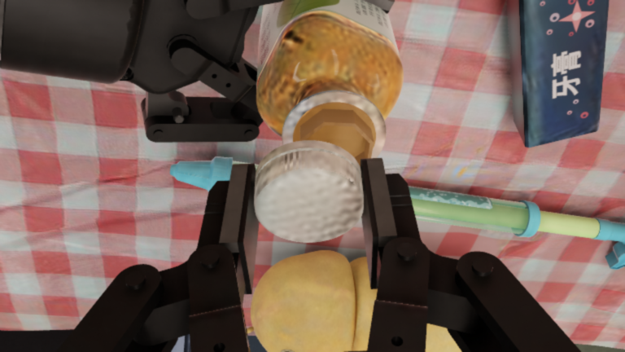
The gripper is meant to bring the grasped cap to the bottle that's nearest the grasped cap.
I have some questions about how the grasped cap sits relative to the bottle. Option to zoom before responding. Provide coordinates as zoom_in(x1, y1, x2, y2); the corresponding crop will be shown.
zoom_in(190, 10, 460, 280)
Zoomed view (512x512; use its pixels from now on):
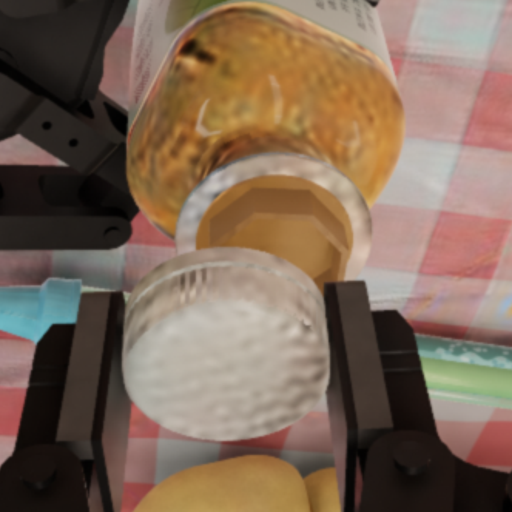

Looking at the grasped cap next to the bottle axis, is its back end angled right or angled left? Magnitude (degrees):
1.4 deg left

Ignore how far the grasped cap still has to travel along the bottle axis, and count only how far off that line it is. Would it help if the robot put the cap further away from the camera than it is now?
Yes

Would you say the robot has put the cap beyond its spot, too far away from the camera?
No

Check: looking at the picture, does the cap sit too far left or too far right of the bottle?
Too far left

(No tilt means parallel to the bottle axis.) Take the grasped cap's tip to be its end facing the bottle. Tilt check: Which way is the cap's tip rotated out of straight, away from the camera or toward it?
The tip is rotated 6.5° toward the camera.

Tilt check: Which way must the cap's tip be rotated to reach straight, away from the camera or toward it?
The tip must be rotated 6.5° away from the camera.

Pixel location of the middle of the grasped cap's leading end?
[225, 321]

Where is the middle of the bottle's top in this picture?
[277, 271]

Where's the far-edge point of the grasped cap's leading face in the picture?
[233, 387]

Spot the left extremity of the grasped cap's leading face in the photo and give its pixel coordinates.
[124, 327]

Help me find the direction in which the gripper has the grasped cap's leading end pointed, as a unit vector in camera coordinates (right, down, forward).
[-0.02, -0.71, 0.70]

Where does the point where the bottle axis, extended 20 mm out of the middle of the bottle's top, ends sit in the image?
[284, 334]

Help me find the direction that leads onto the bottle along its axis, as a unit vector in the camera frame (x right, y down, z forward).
[-0.03, -0.63, 0.78]

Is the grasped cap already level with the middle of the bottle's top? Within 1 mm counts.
no

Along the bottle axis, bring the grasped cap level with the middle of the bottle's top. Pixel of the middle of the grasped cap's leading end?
[221, 224]

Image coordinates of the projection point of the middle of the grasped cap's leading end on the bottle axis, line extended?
[288, 371]
